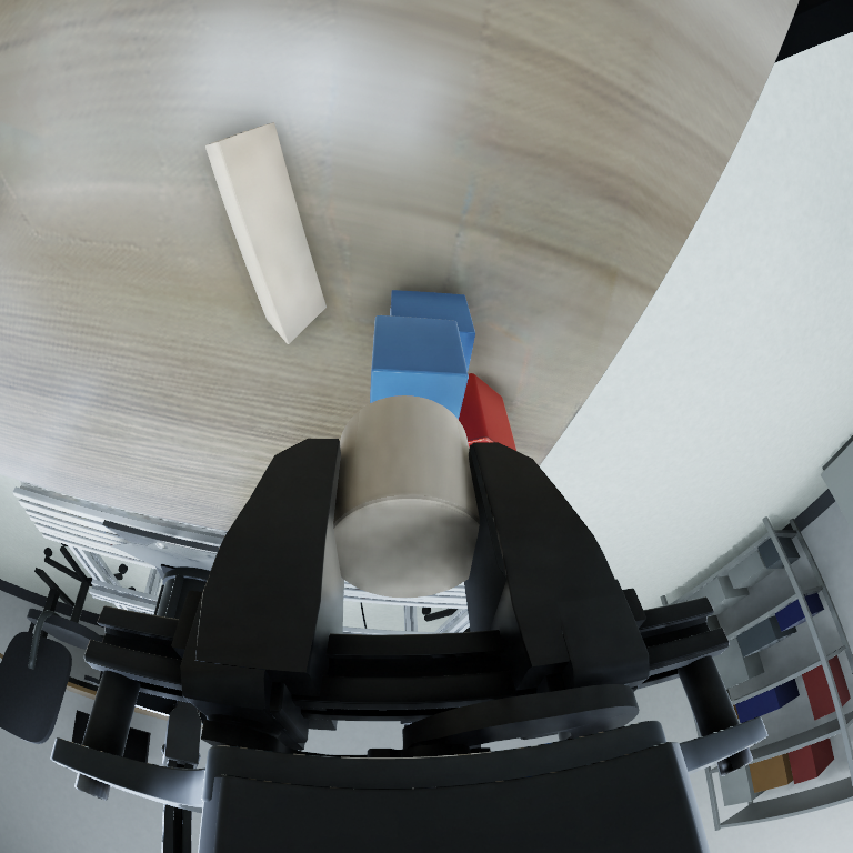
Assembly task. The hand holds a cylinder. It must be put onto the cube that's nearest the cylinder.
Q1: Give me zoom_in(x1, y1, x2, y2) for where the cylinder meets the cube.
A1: zoom_in(110, 190, 610, 690)
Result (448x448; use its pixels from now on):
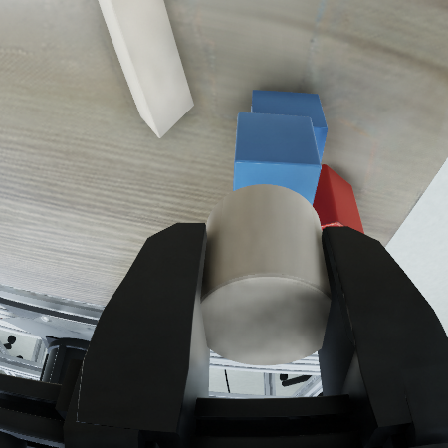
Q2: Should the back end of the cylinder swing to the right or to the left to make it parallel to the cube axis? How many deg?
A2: 0 degrees
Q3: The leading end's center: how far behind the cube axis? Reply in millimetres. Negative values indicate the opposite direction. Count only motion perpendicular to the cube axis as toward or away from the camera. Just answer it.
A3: -13.4
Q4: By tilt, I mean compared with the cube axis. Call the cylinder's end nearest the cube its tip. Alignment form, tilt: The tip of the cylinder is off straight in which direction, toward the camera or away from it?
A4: The tip is off straight by 11° away from the camera.
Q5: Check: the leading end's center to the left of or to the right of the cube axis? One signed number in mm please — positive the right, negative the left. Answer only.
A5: -3.5
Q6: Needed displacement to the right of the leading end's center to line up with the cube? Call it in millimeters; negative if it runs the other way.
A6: 3.5
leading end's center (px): (263, 232)
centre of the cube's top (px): (273, 197)
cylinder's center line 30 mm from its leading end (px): (266, 325)
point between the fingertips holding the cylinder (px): (264, 262)
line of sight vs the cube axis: 43 degrees
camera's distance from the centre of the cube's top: 12.6 cm
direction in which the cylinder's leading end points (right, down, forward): [-0.06, -0.57, 0.82]
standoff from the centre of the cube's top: 26.9 mm
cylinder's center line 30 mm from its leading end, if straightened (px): (267, 339)
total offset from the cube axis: 13.8 mm
